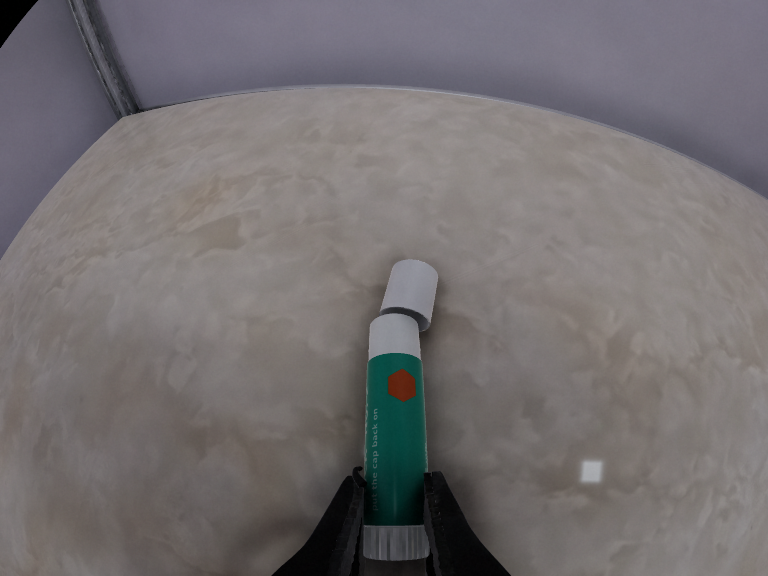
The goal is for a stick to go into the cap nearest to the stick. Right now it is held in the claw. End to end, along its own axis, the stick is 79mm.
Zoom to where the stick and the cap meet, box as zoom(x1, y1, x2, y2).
zoom(240, 210, 520, 490)
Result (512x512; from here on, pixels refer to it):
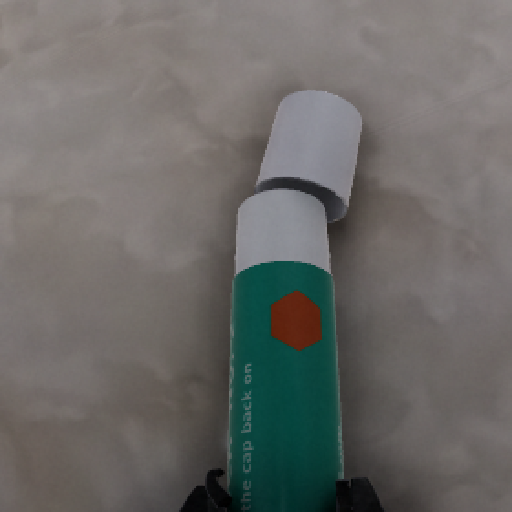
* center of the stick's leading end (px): [281, 213]
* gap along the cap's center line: 3.3 mm
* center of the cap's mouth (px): [300, 201]
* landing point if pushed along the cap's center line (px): [285, 199]

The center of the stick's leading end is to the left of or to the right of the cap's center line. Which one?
left

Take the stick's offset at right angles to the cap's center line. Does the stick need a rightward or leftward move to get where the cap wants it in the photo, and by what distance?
Rightward, 3.2 mm
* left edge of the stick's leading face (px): [237, 211]

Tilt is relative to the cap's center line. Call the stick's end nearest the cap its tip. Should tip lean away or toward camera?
toward

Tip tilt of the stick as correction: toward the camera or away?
As correction, the tip should be tilted 8° toward the camera.

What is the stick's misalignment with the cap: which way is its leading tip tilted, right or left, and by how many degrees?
Left, 13 degrees

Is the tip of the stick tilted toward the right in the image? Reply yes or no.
no
